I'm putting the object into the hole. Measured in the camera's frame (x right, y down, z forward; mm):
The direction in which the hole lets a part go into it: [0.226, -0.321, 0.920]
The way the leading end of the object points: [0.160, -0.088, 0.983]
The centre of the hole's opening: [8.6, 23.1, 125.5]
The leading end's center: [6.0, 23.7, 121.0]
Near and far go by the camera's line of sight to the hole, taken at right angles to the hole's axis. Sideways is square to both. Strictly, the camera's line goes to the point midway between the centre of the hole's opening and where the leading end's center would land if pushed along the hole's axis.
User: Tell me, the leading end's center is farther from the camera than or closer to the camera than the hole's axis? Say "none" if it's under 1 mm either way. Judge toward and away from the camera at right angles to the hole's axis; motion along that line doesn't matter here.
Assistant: none
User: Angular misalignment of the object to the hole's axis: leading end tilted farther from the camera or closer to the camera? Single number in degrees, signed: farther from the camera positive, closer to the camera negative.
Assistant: 14.4
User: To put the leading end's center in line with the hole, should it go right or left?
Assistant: right
